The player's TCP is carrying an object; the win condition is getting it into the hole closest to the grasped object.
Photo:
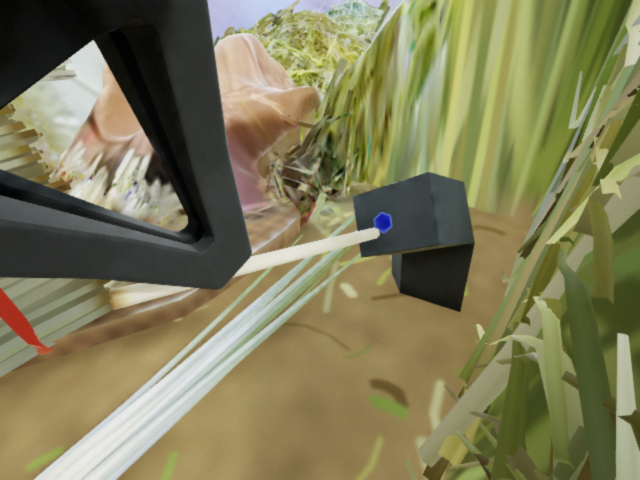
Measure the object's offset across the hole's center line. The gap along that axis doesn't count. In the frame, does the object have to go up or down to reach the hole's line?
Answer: It has to go up in the frame.
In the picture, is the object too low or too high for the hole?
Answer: It's too low in the picture.
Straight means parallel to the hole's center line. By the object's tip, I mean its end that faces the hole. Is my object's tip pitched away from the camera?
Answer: No.
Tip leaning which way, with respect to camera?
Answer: Toward the camera.
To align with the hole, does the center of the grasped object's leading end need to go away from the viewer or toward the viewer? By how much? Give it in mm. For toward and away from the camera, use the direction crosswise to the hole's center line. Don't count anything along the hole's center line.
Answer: 1.4 mm toward
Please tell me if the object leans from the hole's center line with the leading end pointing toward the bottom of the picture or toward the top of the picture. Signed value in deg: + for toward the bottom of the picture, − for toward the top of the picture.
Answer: -9.1
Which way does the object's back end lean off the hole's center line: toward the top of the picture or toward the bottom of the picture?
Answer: down
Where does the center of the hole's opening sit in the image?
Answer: (382, 222)
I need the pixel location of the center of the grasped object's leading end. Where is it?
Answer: (375, 232)
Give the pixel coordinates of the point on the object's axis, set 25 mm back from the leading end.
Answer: (335, 243)
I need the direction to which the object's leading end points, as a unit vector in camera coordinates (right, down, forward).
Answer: [0.73, -0.17, 0.66]
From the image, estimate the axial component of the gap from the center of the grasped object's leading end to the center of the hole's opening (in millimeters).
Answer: 3.3
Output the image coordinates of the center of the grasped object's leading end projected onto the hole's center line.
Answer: (378, 222)
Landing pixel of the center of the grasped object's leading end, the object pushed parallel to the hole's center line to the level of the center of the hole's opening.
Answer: (379, 232)
